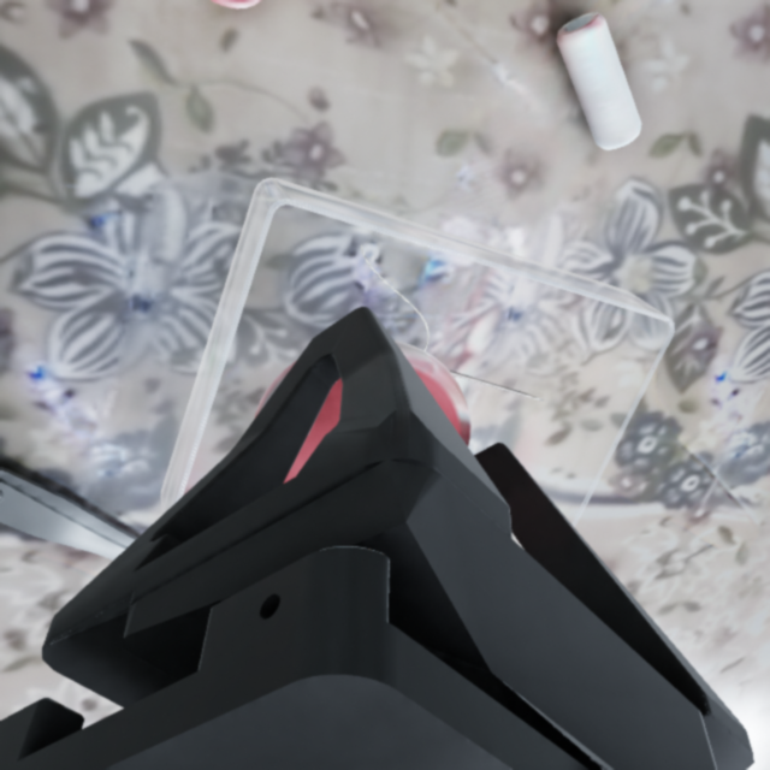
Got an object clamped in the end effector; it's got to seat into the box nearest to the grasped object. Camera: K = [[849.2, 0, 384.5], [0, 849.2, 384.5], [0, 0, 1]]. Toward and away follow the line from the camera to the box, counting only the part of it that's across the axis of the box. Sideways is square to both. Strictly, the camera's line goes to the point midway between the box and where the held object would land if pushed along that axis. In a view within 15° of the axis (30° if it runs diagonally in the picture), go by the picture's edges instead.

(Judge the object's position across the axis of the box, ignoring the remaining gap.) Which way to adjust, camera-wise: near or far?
Far.

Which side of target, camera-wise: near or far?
Near.

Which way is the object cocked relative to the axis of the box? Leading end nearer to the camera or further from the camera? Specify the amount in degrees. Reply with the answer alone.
Nearer, 2 deg

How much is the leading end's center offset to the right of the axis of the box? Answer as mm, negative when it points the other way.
-13

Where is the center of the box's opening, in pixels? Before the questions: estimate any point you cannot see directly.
[428, 432]

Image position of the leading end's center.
[361, 430]

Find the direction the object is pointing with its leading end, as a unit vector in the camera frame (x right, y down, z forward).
[-0.16, -0.53, 0.83]

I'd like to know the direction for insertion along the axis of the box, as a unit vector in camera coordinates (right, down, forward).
[-0.27, -0.43, 0.86]

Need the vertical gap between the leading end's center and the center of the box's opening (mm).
6 mm

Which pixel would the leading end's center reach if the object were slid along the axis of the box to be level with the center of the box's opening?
[354, 417]
